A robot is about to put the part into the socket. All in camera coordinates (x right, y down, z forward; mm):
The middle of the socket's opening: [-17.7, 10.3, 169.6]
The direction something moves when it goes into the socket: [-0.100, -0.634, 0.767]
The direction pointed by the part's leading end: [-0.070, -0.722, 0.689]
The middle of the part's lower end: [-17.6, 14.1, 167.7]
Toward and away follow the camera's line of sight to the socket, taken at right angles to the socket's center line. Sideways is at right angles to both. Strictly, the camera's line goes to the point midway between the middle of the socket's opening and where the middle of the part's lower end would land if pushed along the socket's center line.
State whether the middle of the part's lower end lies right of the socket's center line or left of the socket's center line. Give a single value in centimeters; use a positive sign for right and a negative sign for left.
-0.03
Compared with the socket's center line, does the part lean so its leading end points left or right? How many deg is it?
Right, 1 deg
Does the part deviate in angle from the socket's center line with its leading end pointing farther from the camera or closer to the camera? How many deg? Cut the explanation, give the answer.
Closer, 7 deg
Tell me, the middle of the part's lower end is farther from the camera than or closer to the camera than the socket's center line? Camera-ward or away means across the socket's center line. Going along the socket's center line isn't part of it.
Farther
